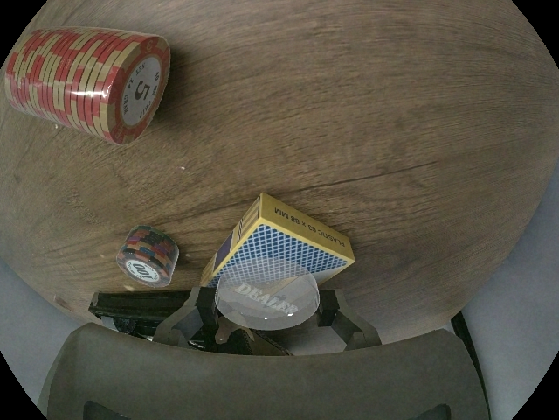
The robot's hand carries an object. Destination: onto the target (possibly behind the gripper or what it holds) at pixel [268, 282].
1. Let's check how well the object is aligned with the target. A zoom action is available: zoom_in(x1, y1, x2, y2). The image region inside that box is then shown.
zoom_in(60, 120, 360, 420)
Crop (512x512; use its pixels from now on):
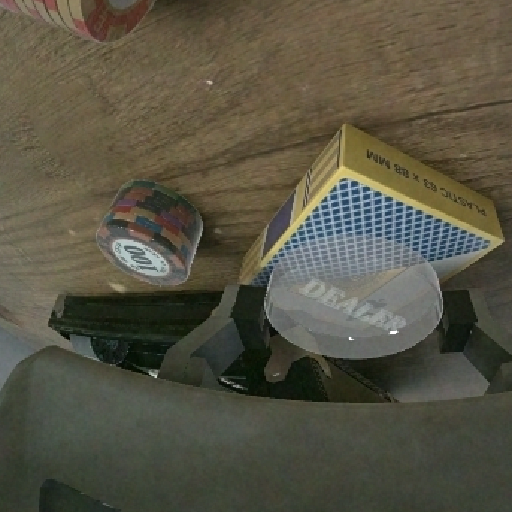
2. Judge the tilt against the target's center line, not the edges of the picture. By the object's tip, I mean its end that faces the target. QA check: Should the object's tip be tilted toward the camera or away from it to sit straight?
The tip should be tilted 11° toward the camera.
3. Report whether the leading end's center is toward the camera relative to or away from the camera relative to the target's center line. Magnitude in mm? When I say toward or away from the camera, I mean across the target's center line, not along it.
Toward, 0.8 mm
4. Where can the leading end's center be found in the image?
x=354, y=295
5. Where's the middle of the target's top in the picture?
x=355, y=276
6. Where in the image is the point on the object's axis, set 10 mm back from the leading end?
x=353, y=318
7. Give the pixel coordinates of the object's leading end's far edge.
x=353, y=338
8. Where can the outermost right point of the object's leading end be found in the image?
x=437, y=294
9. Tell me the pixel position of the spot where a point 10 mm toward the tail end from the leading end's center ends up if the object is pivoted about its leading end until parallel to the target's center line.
x=353, y=320
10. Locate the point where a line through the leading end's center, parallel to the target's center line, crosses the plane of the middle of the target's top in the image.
x=354, y=275
